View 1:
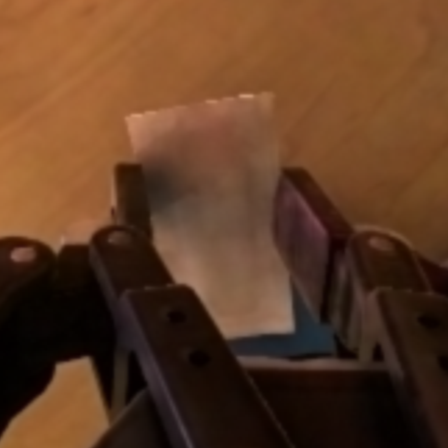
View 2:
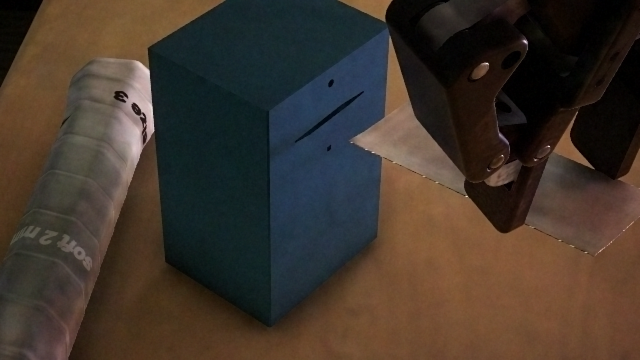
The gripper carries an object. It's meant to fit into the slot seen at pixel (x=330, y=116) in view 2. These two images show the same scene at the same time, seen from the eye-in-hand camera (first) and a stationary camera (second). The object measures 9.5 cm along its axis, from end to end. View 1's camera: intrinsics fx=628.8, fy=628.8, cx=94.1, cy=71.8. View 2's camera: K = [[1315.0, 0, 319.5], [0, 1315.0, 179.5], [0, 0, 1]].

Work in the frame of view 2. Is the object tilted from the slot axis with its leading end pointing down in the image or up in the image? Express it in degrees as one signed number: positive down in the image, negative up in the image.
+2
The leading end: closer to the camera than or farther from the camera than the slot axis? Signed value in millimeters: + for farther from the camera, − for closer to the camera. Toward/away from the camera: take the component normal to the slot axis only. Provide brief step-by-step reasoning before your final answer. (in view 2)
View 2: leading end at (383, 117), slot at (330, 116)
View 1: leading end at (238, 337), slot at (279, 361)
Let g be the gap along the axis, d the offset away from view 2's camera, and s the offset downward in view 2
s ≈ -7.8 mm
In view 2 it looks 16.3 mm out along the axis: 0.87 g + 0.49 d = 16.3
In view 1 it looks -11.2 mm across the axis (right is positive): -0.73 d + 0.68 s = -11.2
Solving: g = 14.2 mm, d = 8.1 mm
=> +8.1
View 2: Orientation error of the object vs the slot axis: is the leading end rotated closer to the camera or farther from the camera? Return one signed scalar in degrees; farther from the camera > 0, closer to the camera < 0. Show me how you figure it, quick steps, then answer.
If it were straight, the object would be seen about 63° from end-on
It's seen about 56° from end-on
Its rear end leans 63 - 56 = 7° closer to the camera, so its leading end points farther from the camera
=> +7
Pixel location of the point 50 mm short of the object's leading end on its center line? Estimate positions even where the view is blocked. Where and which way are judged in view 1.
(219, 232)
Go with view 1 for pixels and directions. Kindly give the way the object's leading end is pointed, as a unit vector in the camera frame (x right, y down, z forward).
[0.22, 0.82, 0.53]
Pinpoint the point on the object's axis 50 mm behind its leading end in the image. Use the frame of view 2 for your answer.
(503, 171)
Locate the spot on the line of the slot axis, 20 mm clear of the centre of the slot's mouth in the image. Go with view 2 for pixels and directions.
(376, 140)
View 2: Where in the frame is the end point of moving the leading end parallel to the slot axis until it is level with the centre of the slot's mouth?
(350, 101)
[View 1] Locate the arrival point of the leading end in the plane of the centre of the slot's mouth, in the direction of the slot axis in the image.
(245, 366)
